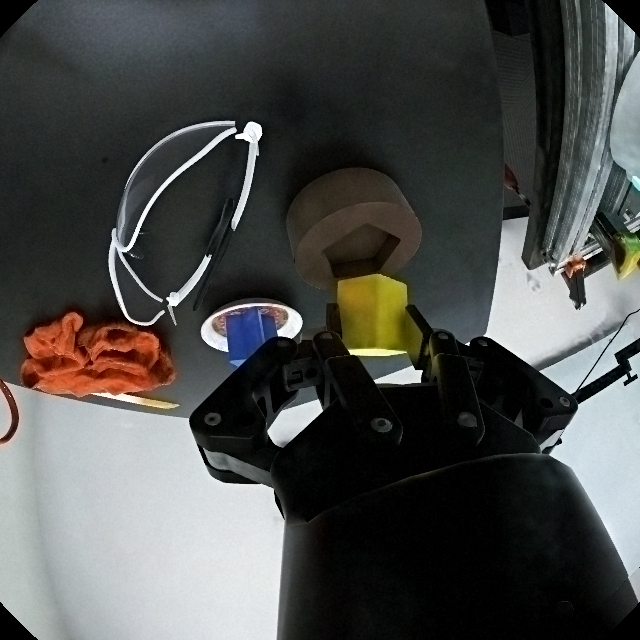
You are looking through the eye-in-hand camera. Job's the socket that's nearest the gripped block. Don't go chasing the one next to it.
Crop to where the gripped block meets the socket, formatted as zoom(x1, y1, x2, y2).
zoom(270, 200, 460, 390)
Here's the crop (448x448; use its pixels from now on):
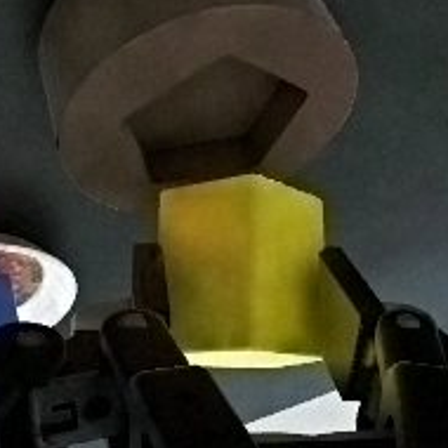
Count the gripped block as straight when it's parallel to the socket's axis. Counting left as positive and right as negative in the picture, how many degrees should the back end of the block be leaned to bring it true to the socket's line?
-19°
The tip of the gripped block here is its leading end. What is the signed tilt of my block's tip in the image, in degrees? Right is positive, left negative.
19°
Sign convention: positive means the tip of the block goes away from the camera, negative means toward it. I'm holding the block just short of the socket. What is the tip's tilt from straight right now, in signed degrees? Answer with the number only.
-10
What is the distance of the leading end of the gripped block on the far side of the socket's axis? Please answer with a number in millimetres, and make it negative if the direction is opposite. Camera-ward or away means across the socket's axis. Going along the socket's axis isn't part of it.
20.0
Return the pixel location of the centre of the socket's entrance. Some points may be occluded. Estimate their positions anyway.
(214, 126)
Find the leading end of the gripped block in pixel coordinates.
(238, 202)
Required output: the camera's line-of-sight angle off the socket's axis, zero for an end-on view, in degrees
54°
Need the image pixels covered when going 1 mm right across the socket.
4.2
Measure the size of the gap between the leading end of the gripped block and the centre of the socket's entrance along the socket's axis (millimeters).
10.1 mm
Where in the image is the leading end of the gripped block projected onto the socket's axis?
(227, 160)
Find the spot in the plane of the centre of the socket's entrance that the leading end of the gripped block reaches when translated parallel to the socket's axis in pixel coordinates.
(226, 171)
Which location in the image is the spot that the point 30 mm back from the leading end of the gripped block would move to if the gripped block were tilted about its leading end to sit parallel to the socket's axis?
(276, 308)
